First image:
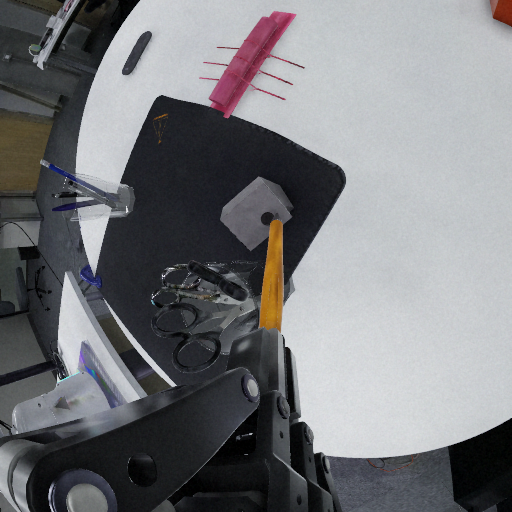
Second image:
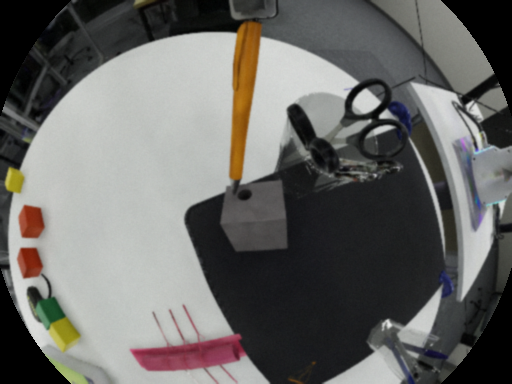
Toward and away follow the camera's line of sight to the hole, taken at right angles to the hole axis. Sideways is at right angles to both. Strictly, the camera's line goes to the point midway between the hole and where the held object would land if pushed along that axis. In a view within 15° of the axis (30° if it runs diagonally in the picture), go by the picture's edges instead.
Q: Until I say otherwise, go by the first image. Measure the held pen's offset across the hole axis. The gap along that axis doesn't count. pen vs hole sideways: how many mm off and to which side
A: 8.8 mm, right

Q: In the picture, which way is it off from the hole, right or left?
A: right

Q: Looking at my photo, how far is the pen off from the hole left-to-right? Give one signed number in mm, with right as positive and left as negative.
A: +8.8 mm

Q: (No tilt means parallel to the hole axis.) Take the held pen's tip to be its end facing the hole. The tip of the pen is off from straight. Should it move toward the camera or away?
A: away

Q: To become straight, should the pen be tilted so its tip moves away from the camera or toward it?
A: It should be tilted so its tip moves away from the camera.

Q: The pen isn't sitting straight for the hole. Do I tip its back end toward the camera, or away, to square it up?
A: Toward

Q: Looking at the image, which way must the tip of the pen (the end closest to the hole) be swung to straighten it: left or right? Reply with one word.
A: left

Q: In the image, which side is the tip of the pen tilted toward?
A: Right

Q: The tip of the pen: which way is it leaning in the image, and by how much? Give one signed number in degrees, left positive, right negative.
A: -14°
